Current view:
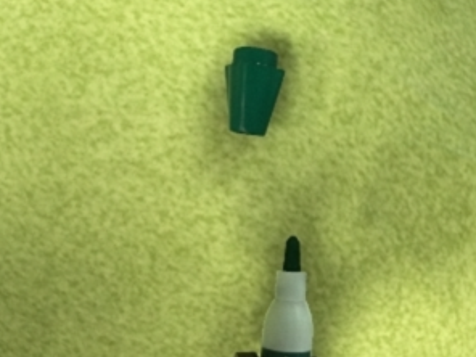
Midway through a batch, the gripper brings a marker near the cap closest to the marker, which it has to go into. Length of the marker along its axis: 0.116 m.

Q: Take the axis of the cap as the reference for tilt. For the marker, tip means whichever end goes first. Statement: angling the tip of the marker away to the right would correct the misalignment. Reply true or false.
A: true
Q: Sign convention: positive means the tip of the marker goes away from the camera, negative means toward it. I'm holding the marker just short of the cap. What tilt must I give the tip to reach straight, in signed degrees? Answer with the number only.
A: -11.3
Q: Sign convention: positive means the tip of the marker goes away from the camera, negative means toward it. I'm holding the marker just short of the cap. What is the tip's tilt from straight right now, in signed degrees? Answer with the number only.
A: 11.3
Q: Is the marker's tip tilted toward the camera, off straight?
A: No.
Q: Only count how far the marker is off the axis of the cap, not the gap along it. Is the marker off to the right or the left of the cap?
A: It's off to the right.
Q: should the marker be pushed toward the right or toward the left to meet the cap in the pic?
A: toward the left
